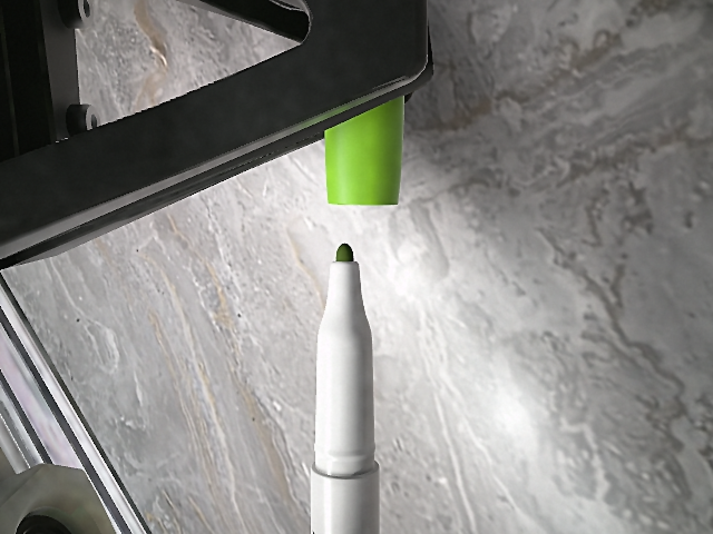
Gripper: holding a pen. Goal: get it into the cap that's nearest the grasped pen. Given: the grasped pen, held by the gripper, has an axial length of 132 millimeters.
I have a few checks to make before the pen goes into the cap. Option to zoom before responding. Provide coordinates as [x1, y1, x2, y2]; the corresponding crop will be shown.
[180, 130, 440, 390]
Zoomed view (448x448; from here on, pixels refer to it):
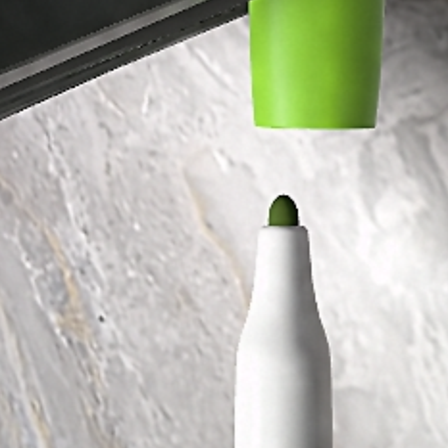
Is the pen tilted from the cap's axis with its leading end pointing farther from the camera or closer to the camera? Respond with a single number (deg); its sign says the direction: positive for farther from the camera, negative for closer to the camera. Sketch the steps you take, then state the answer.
Leading end at [283, 194]
10 mm back along its center line: [283, 313]
If it were straight, that would be at [282, 312]
The difference has a component of 2.1 px closer to the camera
At about 2.42 px/mm, that's 2.1 / 2.42 = 0.9 mm
Its rear end leans asin(0.9 / 10) = 5° that way, so its leading end points farther from the camera
Final answer: 5
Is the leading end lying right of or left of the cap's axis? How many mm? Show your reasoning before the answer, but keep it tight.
Leading end at [283, 194], cap at [314, 127]
Gap along the axis ≈ 5.3 mm
Pushed straight in, it lands at [284, 129]
Its miss has a component of 30.6 px left
Scale that way ≈ 11.65 px/mm
Offset = 30.6 / 11.65 = 2.6 mm
Final answer: Left, 2.6 mm
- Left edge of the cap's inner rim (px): [261, 126]
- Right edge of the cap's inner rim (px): [368, 127]
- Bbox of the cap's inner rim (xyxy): [261, 125, 368, 128]
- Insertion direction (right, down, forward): [0.01, -0.99, -0.13]
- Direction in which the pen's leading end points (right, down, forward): [0.00, -1.00, -0.05]
